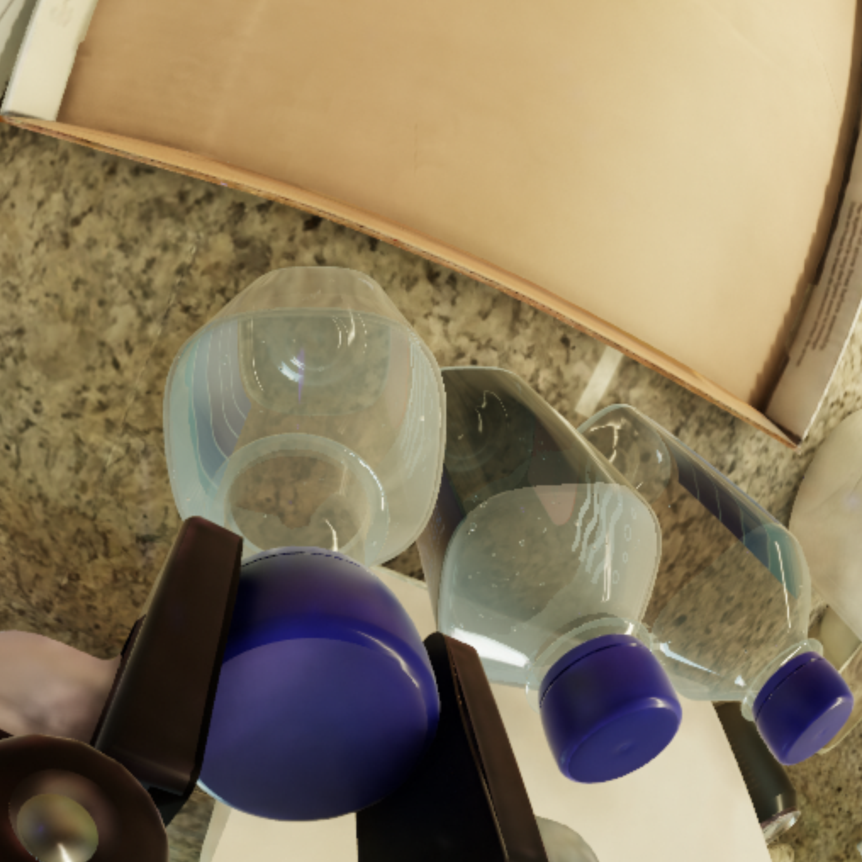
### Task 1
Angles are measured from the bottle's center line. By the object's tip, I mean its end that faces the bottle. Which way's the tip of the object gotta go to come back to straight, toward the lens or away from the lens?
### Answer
Toward

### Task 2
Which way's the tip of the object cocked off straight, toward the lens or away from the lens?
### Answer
Away

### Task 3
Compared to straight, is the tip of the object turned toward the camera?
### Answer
No

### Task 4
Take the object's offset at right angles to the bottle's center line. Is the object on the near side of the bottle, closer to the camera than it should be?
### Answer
No

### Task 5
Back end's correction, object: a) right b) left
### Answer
b

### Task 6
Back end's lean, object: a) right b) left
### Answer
a

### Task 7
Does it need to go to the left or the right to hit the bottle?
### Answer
left
